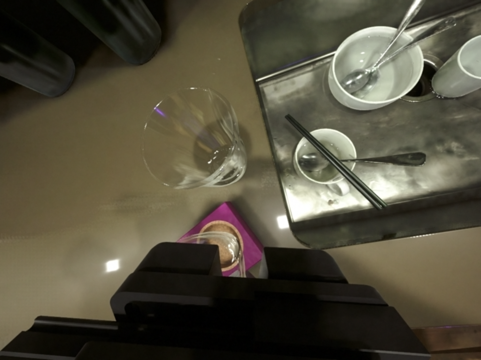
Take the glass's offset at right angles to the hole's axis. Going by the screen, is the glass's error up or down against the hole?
The error is down on the screen.
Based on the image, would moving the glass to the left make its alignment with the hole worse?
No
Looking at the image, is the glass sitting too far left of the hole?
No
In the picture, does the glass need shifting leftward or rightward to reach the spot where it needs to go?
It needs shifting leftward.
